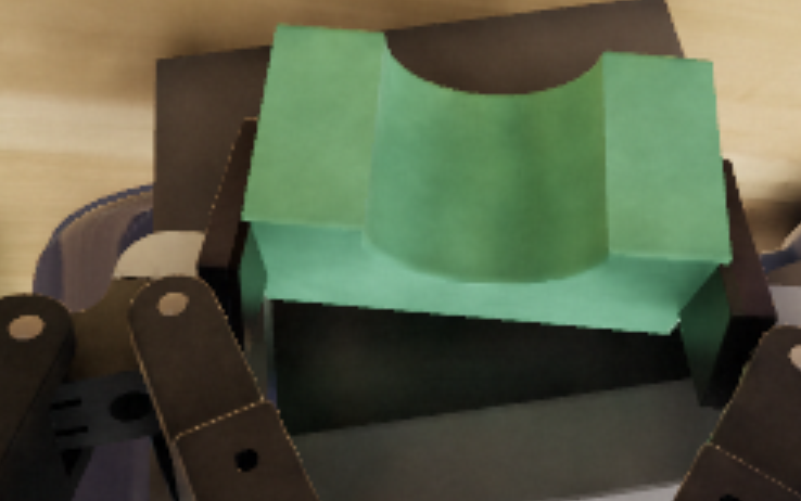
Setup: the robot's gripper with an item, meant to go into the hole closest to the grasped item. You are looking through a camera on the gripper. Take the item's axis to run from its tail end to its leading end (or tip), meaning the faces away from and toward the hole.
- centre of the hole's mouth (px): (473, 294)
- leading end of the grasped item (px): (470, 222)
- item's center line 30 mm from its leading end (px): (486, 152)
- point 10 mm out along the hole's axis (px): (473, 274)
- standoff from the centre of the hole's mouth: 5.7 mm
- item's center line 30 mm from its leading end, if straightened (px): (473, 146)
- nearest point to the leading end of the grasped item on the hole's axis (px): (473, 283)
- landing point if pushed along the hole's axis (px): (470, 235)
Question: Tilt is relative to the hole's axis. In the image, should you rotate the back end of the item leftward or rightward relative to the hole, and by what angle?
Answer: Leftward, 4°
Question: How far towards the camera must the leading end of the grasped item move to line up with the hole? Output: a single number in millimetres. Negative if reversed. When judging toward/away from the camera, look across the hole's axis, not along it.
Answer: +12.0
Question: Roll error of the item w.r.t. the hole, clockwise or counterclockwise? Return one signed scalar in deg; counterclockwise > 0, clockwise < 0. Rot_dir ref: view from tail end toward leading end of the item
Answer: -12
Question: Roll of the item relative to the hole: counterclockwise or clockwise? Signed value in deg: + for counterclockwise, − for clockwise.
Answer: -12
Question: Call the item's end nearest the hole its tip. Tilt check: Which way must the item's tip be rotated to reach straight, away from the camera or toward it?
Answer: The tip must be rotated 2° toward the camera.
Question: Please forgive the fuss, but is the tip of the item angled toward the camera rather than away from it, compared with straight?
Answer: No
